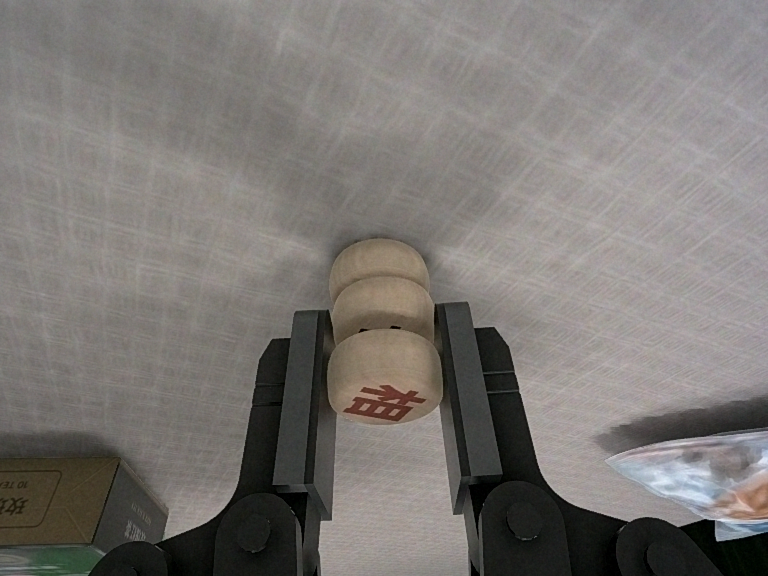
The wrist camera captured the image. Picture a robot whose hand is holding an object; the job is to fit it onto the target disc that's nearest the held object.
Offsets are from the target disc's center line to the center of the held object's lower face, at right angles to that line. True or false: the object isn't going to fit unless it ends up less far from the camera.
False

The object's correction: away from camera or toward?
Away from the camera.

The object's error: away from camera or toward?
Toward the camera.
